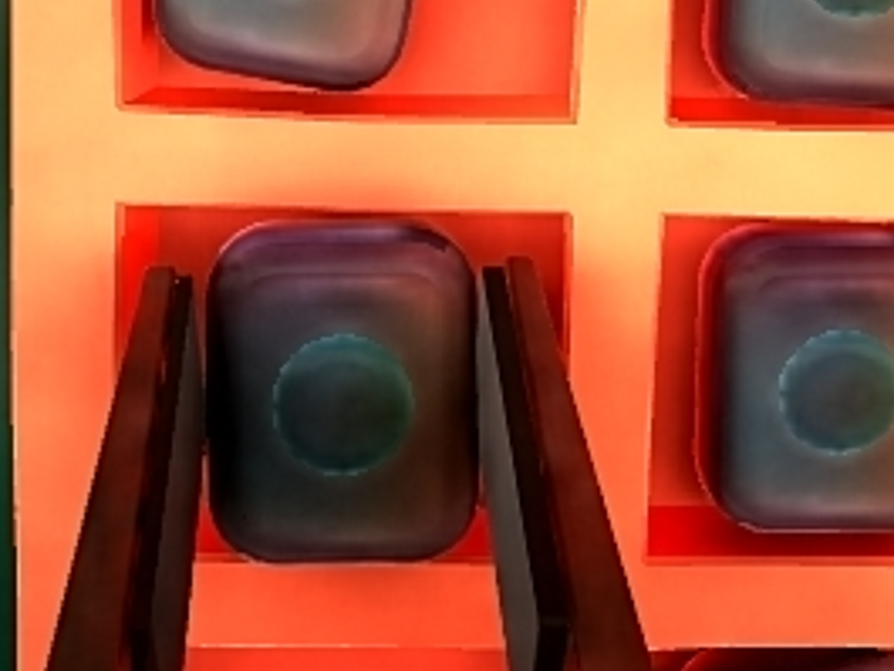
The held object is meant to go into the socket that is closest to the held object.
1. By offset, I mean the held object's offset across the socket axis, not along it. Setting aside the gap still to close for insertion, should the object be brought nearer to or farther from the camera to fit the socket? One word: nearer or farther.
farther
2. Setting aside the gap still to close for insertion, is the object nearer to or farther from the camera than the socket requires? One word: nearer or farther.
nearer
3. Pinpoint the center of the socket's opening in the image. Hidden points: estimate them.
(344, 386)
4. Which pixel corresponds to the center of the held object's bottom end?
(342, 377)
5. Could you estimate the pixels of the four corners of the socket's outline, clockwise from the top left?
(121, 203), (574, 213), (558, 562), (116, 557)
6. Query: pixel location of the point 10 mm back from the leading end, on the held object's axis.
(342, 399)
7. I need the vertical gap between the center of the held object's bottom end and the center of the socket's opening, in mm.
2.3 mm
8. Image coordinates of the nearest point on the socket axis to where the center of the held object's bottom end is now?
(344, 392)
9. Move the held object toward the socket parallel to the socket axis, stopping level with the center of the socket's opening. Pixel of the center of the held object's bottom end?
(342, 371)
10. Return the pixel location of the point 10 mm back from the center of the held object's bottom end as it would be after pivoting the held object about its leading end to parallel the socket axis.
(343, 403)
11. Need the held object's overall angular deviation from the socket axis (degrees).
4°
